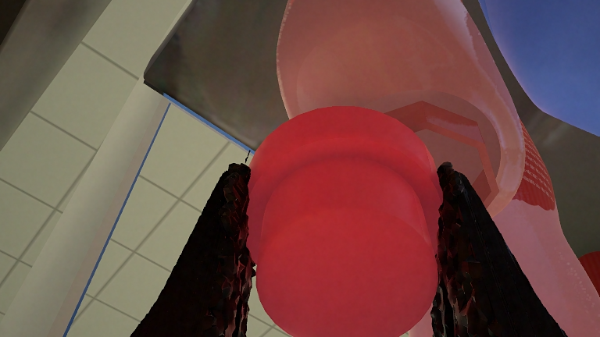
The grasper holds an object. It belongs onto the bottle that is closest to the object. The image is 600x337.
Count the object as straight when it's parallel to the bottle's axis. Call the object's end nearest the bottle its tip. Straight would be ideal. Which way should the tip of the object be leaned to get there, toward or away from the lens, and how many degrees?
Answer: Toward the lens, 7°
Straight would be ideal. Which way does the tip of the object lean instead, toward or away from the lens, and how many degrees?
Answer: Away from the lens, 7°
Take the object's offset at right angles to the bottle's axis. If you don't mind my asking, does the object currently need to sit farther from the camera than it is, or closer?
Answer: farther
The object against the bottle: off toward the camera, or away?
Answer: toward the camera
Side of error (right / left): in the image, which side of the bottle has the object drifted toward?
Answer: Left
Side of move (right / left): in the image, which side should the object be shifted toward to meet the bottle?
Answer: Right
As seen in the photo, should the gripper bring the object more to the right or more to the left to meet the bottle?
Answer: It should bring it more to the right.
